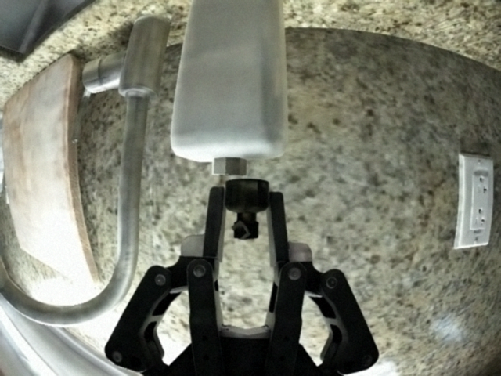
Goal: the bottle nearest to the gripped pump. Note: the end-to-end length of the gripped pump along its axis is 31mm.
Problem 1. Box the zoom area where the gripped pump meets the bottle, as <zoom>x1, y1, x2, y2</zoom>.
<zoom>160, 150, 280, 270</zoom>
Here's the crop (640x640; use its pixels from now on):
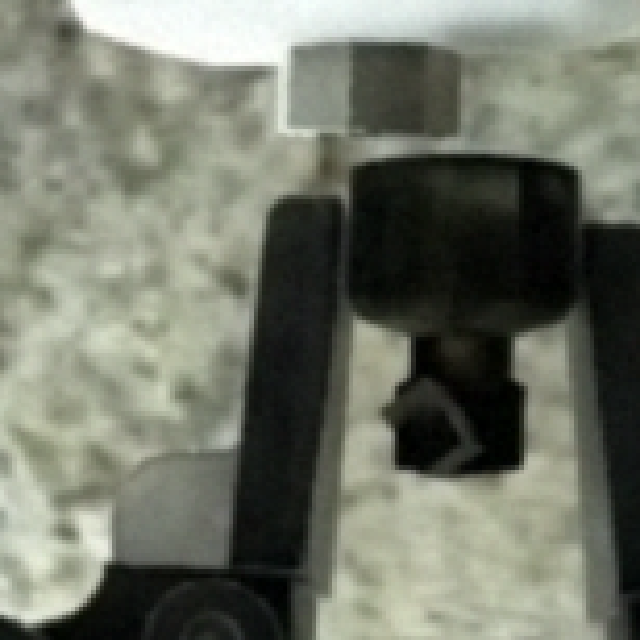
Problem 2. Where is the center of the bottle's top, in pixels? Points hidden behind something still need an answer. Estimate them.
(366, 134)
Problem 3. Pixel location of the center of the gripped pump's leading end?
(465, 170)
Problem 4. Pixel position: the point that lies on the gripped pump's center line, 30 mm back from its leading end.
(457, 467)
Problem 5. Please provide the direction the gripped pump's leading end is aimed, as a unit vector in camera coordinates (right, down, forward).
[0.03, -1.00, 0.10]
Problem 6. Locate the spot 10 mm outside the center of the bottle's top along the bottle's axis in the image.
(364, 227)
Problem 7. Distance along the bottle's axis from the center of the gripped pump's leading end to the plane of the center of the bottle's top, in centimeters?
0.4 cm
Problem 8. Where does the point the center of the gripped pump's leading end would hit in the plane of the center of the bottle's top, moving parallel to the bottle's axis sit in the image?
(466, 134)
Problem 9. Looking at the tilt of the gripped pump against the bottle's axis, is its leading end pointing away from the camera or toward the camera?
away
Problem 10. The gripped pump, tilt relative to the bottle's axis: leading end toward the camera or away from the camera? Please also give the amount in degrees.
away, 7°
